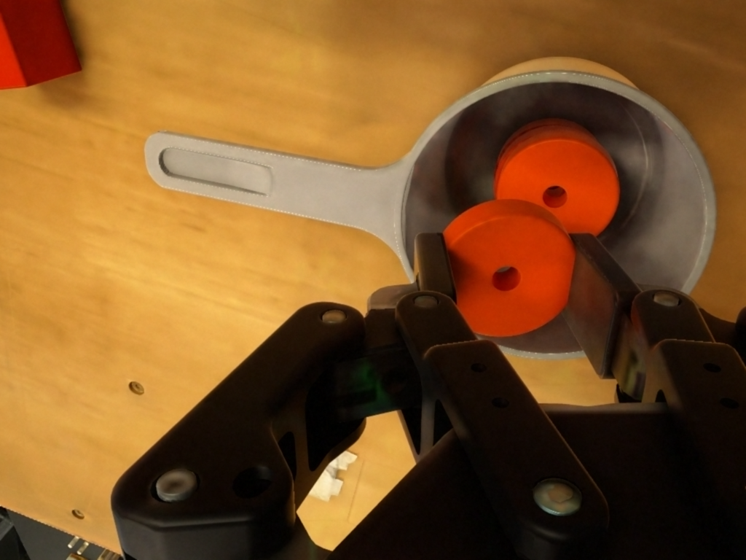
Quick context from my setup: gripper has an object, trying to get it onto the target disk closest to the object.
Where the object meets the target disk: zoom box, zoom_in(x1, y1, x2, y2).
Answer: zoom_in(330, 80, 720, 470)
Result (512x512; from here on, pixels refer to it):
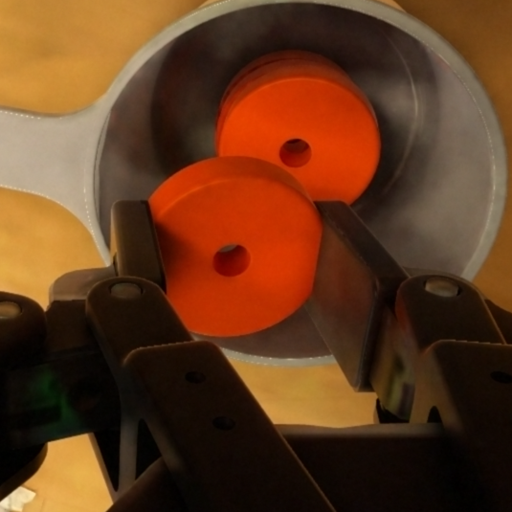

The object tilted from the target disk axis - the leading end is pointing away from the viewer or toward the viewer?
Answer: toward

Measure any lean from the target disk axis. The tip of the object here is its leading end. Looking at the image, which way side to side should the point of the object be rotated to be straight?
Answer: Right

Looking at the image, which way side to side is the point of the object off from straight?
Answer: Left

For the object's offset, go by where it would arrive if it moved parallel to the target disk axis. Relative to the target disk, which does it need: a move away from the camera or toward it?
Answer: toward

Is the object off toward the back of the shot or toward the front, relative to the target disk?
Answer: Toward the back
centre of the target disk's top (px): [297, 153]
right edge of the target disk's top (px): [379, 161]
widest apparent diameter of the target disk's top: 163 px
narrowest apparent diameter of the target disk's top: 146 px
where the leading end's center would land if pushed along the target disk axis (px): [239, 168]
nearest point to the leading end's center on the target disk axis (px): [293, 220]
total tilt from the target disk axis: 15°
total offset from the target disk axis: 14.0 mm
